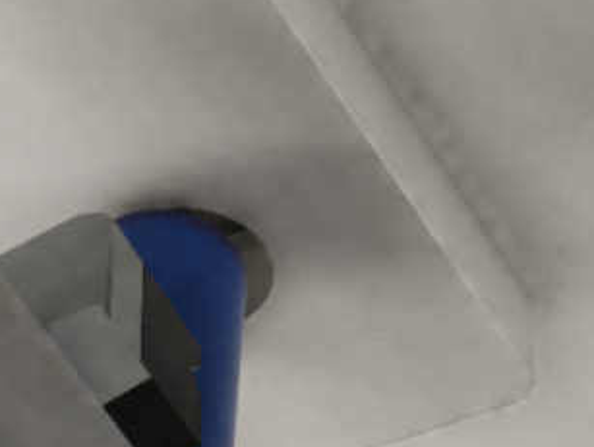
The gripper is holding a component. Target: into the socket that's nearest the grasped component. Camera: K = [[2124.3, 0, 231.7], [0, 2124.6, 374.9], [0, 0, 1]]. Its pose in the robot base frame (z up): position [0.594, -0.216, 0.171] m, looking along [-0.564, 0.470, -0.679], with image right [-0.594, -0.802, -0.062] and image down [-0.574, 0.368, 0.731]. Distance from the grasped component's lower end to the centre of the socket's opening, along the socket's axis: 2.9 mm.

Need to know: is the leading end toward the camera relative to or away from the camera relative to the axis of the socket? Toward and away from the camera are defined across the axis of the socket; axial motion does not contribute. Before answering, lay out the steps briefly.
Leading end at (163, 274), socket at (187, 272)
Gap along the axis ≈ 2.9 mm
Pushed straight in, it lands at (166, 253)
Its miss has a component of 16.2 px toward the camera
Scale that way ≈ 7.3 px/mm
Offset = 16.2 / 7.3 = 2.2 mm
=> toward
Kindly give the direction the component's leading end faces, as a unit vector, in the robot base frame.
[-0.10, 0.08, -0.99]
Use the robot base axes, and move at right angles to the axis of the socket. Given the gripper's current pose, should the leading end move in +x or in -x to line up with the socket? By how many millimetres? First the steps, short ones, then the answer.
Move right ≈ 2.3 mm, along [-0.67, -0.74, 0.00]
Move away from the camera ≈ 2.2 mm, along [-0.74, 0.67, 0.00]
x: 2.3 × -0.67 + 2.2 × -0.74 = -3.2 mm
=> -x, 3.2 mm
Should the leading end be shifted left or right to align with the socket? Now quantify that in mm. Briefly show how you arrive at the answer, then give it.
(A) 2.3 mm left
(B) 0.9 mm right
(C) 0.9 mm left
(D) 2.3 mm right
Leading end at (163, 274), socket at (187, 272)
Gap along the axis ≈ 2.9 mm
Pushed straight in, it lands at (166, 253)
Its miss has a component of 23.3 px left
Scale that way ≈ 10.2 px/mm
Offset = 23.3 / 10.2 = 2.3 mm
=> D
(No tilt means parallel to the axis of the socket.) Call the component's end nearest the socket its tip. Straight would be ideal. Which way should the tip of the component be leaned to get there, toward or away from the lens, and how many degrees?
Toward the lens, 7°
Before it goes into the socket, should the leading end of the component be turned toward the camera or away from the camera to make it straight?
toward
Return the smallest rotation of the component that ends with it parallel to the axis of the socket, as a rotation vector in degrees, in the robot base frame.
[-5, -6, 0]
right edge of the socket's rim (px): (272, 282)
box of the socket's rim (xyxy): [103, 210, 273, 331]
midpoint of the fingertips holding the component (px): (159, 417)
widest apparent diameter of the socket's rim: 170 px
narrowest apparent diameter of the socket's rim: 121 px
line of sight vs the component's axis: 37 deg
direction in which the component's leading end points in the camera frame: [0.05, -0.64, 0.77]
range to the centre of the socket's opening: 21.0 cm
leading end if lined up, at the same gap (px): (185, 293)
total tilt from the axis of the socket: 7 deg
